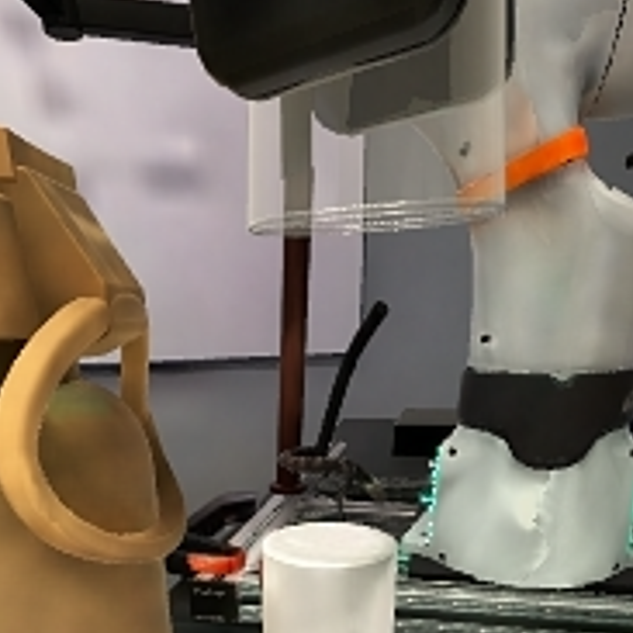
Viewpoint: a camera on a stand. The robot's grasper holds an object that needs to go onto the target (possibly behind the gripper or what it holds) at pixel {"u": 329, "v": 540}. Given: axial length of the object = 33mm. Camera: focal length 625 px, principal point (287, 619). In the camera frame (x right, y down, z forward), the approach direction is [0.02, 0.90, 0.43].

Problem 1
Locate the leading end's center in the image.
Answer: (373, 225)
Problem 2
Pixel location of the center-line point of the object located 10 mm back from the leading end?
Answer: (373, 108)
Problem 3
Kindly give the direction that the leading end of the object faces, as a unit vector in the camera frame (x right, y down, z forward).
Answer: [0.06, 0.87, 0.48]
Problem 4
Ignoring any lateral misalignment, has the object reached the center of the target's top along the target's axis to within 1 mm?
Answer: No
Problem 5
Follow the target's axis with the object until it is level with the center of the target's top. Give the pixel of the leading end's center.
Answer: (362, 534)
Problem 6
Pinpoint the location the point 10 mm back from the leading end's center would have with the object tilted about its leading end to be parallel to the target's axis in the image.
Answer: (377, 110)
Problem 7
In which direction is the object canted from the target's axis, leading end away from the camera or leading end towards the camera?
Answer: Away
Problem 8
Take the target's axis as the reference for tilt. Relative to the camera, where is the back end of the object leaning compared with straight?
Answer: Toward the camera
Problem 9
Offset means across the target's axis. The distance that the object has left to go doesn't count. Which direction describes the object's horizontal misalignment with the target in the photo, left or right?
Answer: Right
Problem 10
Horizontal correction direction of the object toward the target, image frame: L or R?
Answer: L
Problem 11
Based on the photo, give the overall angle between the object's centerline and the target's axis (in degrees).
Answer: 4
